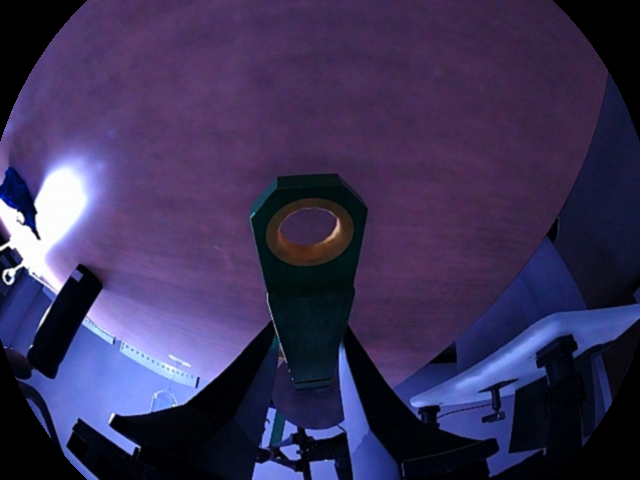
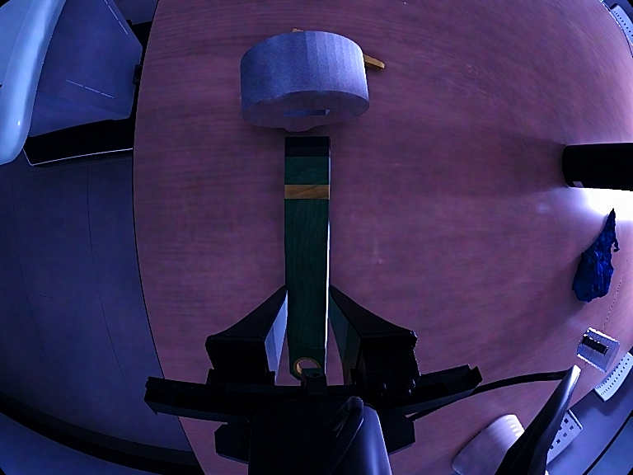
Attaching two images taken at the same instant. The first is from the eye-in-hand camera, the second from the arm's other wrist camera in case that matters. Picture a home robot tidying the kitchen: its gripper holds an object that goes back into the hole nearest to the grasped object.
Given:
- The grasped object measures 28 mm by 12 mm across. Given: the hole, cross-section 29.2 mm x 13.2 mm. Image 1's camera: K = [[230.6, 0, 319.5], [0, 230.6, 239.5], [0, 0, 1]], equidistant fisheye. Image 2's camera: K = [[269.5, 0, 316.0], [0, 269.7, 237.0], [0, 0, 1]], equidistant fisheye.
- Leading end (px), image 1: (312, 383)
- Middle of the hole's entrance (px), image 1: (314, 387)
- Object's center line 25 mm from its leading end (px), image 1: (312, 376)
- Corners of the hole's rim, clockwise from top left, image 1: (299, 379), (330, 382), (329, 396), (297, 392)
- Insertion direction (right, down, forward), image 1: [0.08, 0.74, 0.67]
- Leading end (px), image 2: (308, 137)
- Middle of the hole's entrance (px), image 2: (306, 113)
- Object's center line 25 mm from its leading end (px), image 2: (307, 176)
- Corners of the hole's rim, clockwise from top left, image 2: (283, 111), (330, 109), (326, 115), (283, 117)
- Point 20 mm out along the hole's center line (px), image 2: (308, 142)
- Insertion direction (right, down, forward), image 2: [-0.09, -0.98, -0.18]
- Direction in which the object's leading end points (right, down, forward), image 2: [0.01, -0.98, -0.19]
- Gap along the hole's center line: 17 mm
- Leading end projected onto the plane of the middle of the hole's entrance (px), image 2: (305, 113)
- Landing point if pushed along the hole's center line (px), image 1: (314, 387)
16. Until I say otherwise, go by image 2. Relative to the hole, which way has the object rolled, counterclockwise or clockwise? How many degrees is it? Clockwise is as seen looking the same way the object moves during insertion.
16° counterclockwise
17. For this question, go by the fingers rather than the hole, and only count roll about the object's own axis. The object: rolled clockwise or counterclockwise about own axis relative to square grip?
Counterclockwise
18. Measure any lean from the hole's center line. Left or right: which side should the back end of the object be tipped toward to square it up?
Right
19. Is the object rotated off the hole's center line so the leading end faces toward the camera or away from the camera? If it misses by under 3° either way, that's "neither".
neither
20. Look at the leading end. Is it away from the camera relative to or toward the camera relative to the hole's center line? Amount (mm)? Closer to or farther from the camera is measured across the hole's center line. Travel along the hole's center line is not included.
1 mm away
